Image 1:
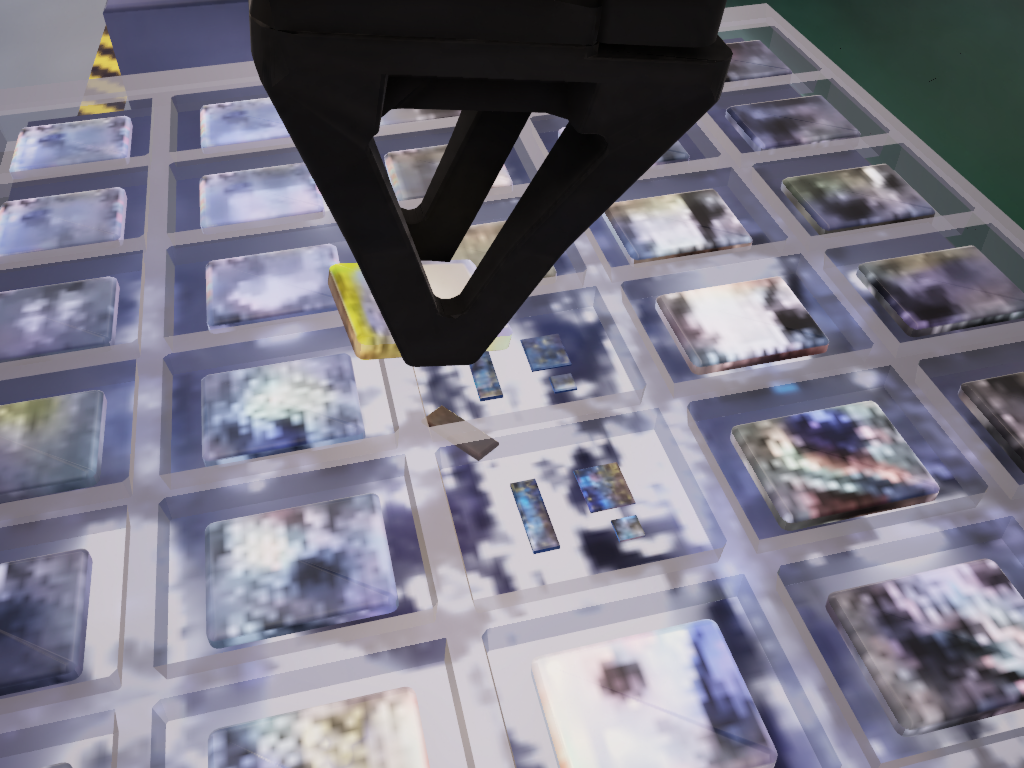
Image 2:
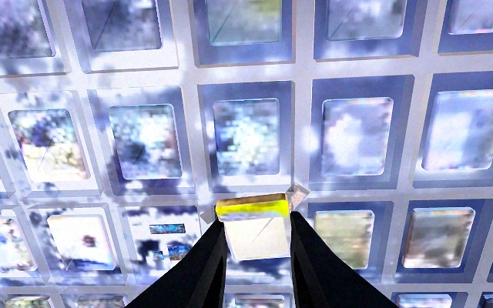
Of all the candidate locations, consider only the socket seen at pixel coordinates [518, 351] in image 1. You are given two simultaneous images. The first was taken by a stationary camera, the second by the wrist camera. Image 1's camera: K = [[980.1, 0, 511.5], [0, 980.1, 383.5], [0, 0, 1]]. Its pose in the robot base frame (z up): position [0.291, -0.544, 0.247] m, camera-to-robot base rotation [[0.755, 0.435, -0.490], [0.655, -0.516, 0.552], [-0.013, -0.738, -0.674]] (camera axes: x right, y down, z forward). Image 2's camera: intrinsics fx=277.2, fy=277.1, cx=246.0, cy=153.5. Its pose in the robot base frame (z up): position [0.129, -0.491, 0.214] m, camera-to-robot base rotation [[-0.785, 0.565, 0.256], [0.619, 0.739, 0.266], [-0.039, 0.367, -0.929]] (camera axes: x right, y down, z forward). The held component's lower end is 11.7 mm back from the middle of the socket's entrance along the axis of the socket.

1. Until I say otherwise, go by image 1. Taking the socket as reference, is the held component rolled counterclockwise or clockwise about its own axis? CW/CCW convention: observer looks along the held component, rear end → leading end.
Counterclockwise

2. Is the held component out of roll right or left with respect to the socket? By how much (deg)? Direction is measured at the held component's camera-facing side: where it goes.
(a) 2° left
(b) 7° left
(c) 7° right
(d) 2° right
c

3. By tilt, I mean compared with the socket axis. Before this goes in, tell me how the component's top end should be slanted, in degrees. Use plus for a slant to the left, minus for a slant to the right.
+13°

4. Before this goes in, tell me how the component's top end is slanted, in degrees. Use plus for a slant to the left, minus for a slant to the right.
-13°

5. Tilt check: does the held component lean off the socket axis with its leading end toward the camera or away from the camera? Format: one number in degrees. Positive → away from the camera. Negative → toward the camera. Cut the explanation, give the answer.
-1
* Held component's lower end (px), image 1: (417, 316)
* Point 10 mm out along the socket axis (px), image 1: (518, 314)
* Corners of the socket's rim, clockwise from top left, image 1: (399, 316), (596, 285), (648, 388), (427, 427)
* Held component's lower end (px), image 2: (257, 224)
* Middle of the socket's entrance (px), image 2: (253, 246)
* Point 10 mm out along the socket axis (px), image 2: (253, 262)
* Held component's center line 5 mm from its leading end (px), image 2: (257, 234)
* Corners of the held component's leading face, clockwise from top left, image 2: (215, 198), (286, 190), (294, 246), (234, 251)
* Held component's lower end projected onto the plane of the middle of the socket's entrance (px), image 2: (257, 208)
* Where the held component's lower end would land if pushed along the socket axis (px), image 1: (421, 359)

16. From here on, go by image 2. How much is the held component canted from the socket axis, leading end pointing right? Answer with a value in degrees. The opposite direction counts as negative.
0

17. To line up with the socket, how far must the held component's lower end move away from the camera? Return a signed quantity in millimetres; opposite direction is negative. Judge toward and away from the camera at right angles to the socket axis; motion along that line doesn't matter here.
21.1

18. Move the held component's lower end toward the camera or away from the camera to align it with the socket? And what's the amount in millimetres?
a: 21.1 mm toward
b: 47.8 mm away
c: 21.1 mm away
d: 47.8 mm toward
c

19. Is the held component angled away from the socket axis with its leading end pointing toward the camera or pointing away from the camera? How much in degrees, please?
Toward, 13°

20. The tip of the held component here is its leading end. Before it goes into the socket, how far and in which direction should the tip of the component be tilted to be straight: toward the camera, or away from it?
13° away from the camera
